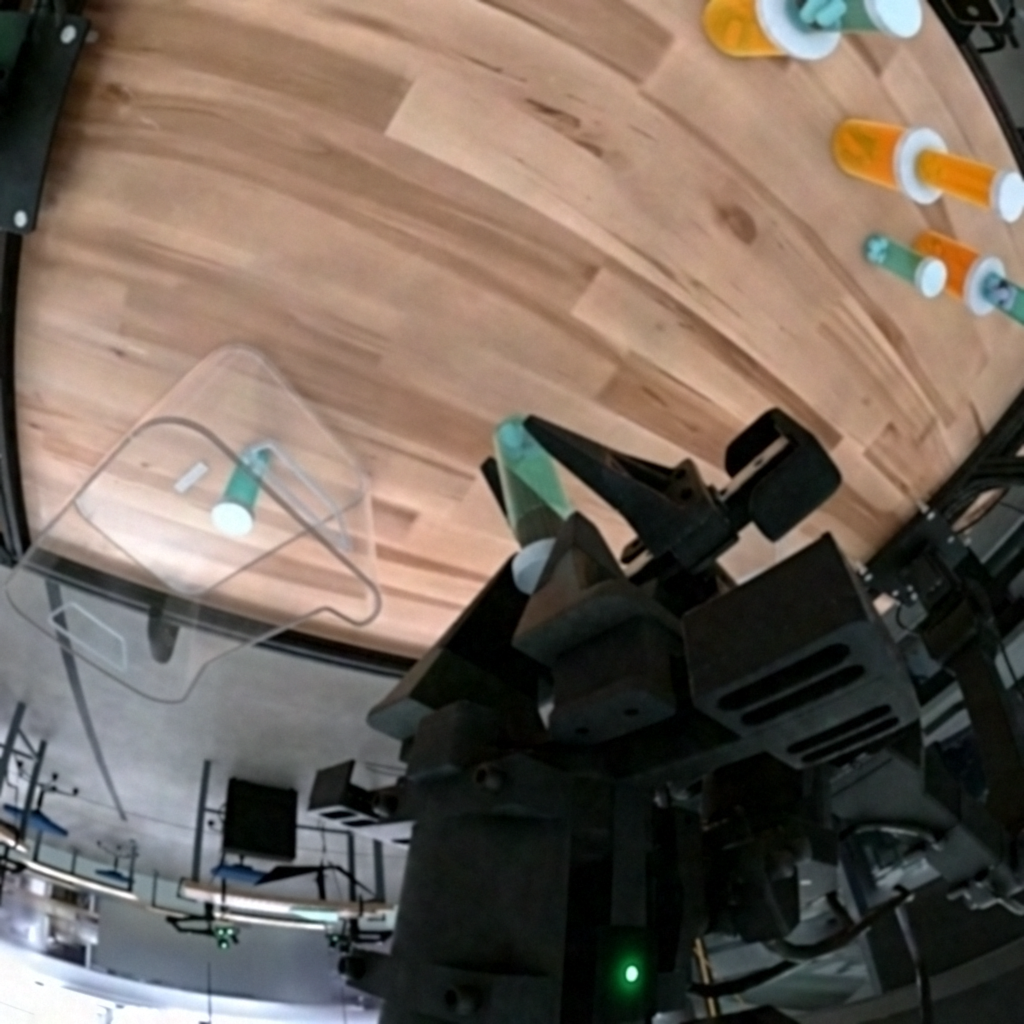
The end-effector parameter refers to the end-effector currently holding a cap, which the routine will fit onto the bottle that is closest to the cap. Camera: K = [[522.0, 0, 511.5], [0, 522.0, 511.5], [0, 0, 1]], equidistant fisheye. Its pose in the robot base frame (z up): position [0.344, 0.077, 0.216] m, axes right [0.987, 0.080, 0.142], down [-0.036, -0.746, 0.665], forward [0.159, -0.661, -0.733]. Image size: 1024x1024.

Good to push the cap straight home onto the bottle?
Not yet. Tilt the cap's rear end 4° right and 8° closer to the camera, pivoting on its leading end. Shift the cap 2.5 mm closer to the camera. Then guide it straight on.
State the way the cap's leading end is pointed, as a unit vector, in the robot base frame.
[0.02, 0.15, -0.99]
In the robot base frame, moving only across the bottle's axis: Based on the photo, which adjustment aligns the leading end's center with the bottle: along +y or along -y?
+y
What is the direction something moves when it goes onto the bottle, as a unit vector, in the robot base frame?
[0.00, 0.00, -1.00]
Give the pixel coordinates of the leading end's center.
(551, 560)
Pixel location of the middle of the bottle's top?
(543, 528)
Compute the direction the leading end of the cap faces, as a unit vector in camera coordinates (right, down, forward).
[-0.11, -0.77, 0.63]
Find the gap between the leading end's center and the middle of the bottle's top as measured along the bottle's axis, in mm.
13.5 mm
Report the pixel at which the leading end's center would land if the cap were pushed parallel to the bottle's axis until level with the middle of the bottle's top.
(543, 533)
